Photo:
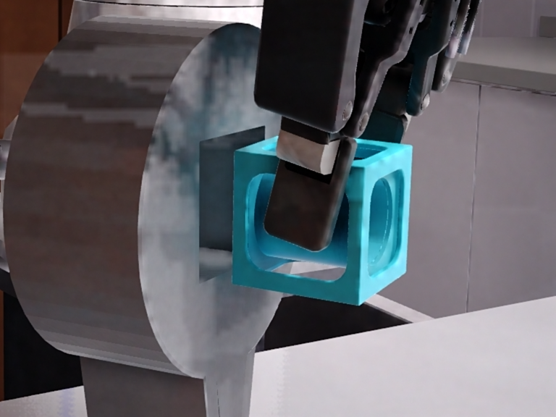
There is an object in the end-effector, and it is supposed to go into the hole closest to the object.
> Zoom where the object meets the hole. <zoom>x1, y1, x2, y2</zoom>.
<zoom>90, 70, 390, 370</zoom>
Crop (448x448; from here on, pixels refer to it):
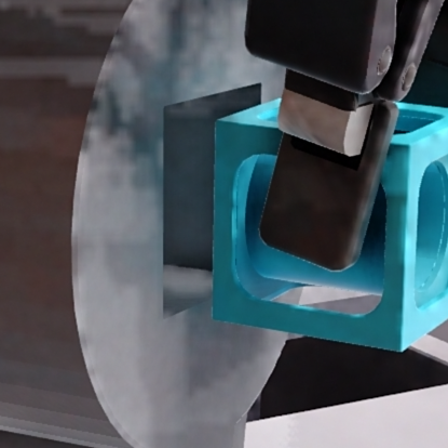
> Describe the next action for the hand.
Move the object 0.9 cm closer to the camera. Then guide it straight in.
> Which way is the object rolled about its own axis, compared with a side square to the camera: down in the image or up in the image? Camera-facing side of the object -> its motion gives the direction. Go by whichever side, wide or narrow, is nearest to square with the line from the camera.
down
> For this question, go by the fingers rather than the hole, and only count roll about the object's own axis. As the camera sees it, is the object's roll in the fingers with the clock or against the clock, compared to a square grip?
against the clock
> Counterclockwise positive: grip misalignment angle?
+2°
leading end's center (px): (256, 201)
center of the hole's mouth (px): (214, 196)
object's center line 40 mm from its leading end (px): (422, 225)
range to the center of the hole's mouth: 44.9 cm
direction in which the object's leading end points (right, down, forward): [-0.91, -0.13, 0.40]
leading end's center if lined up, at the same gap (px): (238, 199)
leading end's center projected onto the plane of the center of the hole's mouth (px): (232, 198)
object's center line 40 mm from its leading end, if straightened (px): (421, 222)
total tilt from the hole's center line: 2 degrees
